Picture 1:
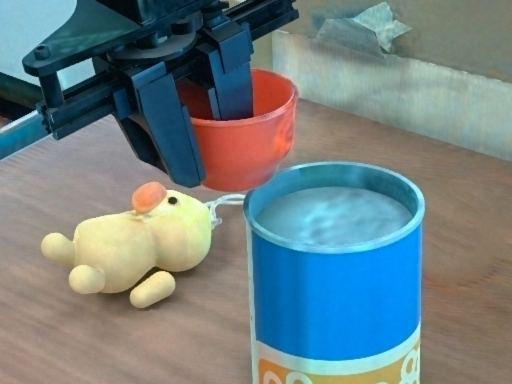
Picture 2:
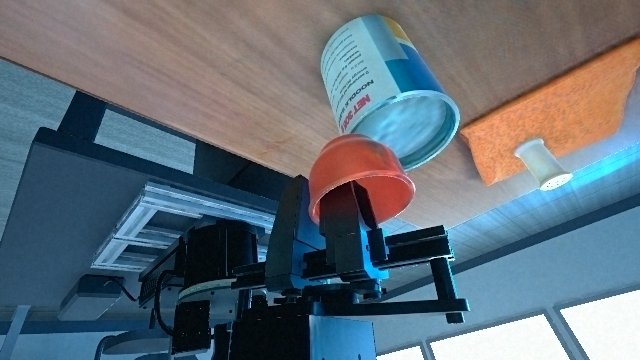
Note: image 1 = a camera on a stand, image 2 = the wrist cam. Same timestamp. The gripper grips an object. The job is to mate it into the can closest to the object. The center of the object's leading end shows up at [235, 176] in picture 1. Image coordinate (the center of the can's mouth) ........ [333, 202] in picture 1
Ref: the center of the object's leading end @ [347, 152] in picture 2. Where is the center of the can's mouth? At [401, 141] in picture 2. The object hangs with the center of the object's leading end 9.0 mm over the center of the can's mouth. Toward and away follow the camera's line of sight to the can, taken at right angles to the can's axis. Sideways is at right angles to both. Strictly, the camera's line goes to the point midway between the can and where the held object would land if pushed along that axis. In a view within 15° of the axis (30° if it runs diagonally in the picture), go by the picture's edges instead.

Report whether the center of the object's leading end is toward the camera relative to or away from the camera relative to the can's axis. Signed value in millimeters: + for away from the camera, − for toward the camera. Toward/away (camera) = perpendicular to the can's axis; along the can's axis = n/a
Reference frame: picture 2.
-20.2

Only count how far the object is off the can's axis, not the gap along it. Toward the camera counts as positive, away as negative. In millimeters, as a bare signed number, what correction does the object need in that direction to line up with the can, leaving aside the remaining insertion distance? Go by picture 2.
-20.2

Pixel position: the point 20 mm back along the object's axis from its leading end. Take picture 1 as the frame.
[232, 125]

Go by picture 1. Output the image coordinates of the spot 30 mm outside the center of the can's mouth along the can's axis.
[332, 125]

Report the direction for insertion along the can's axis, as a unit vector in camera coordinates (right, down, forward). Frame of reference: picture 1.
[0.03, 0.88, 0.47]

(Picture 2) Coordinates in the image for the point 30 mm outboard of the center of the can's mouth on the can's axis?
[421, 185]

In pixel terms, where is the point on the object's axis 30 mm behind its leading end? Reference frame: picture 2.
[361, 202]

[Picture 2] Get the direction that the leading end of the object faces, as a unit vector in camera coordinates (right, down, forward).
[-0.16, -0.80, 0.58]

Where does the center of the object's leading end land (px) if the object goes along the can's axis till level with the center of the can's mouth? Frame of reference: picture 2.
[343, 139]

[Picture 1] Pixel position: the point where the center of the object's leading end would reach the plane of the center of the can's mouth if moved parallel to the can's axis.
[236, 198]
